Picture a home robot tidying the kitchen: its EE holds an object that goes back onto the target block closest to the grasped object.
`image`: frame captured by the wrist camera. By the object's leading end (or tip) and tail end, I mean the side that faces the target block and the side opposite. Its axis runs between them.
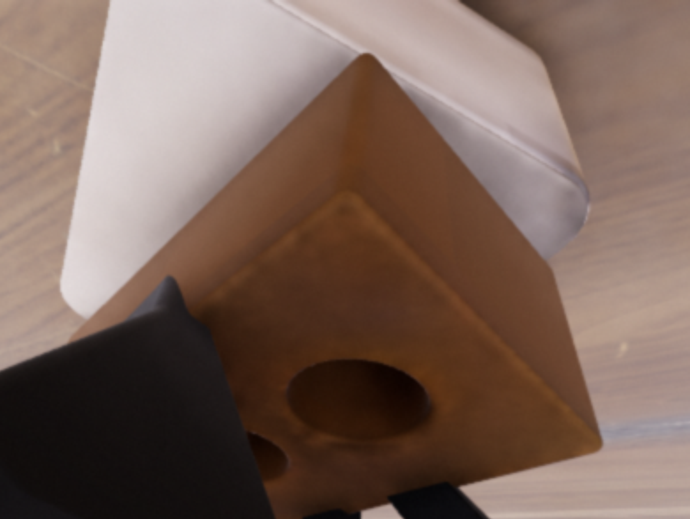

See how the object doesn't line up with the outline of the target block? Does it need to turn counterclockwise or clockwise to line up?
counterclockwise
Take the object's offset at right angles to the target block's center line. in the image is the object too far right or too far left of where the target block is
too far right
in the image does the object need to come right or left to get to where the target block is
left
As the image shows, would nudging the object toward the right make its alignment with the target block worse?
Yes
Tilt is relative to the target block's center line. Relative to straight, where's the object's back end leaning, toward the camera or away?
It's leaning toward the camera.
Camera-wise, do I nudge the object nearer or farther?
nearer
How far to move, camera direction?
5 mm toward the camera.
